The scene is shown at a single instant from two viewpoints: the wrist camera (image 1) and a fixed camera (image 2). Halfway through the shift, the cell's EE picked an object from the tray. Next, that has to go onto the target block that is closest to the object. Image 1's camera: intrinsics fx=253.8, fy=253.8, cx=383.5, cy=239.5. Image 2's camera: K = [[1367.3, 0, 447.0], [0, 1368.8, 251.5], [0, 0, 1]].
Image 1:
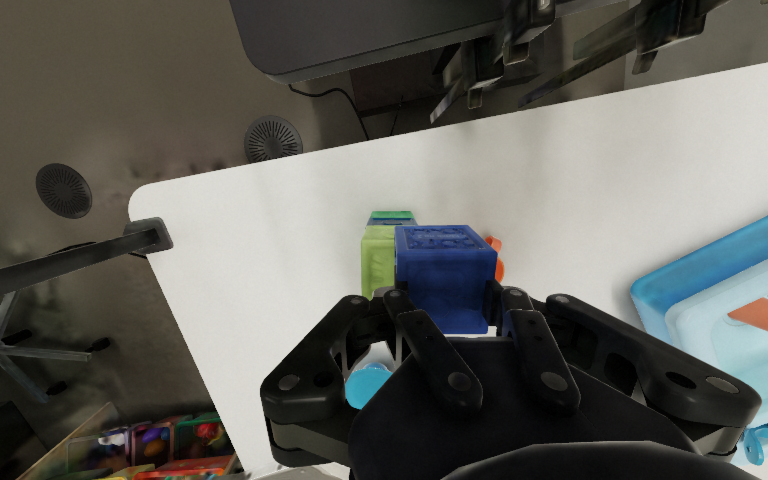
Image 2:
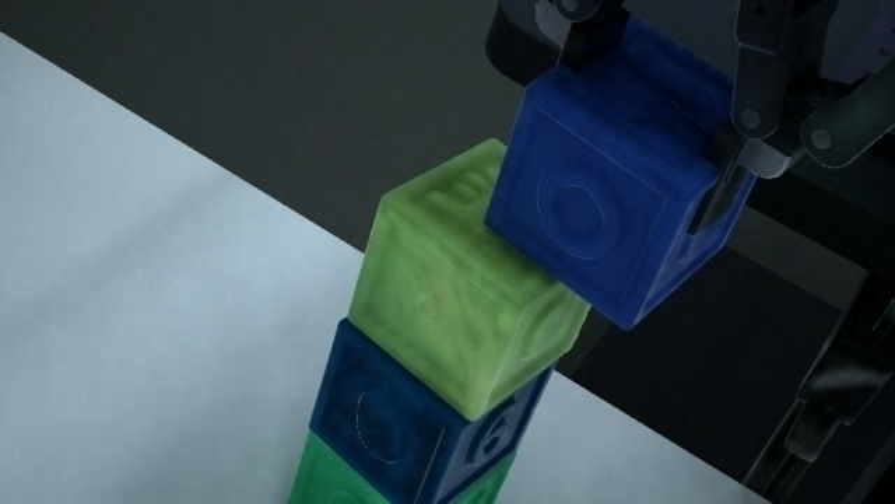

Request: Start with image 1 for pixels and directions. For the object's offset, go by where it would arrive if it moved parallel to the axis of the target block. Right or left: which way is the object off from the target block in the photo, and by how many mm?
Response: Right, 28.7 mm

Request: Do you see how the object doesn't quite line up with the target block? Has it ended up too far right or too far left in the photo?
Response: It's ended up too far right.

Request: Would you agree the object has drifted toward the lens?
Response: Yes

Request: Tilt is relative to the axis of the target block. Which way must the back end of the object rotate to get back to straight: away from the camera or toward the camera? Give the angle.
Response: Toward the camera, 4.0°

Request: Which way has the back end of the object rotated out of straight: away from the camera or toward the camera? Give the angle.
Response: Away from the camera, 4.0°

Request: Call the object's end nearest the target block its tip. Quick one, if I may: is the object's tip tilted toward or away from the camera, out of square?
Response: Toward
